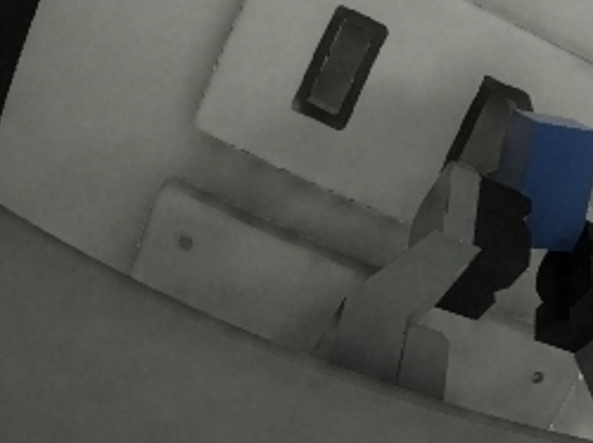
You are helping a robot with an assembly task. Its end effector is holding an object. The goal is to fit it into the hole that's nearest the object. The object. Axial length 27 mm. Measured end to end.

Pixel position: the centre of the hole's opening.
[493, 137]
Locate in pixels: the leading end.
[518, 158]
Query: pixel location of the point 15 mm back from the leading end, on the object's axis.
[538, 174]
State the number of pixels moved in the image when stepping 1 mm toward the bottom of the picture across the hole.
4.5
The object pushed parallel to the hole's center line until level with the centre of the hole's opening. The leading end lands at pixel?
[507, 148]
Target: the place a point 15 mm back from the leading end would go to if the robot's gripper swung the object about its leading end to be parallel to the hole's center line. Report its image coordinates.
[537, 174]
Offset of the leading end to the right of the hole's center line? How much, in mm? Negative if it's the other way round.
3.2
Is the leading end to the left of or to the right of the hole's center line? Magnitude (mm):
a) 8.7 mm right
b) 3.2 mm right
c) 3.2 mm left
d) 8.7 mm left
b
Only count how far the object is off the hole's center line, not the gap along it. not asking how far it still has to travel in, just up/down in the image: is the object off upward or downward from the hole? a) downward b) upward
a
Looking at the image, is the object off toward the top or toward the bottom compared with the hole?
It's off toward the bottom of the image.
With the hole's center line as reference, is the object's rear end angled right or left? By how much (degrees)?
1° right
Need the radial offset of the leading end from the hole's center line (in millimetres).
4.1
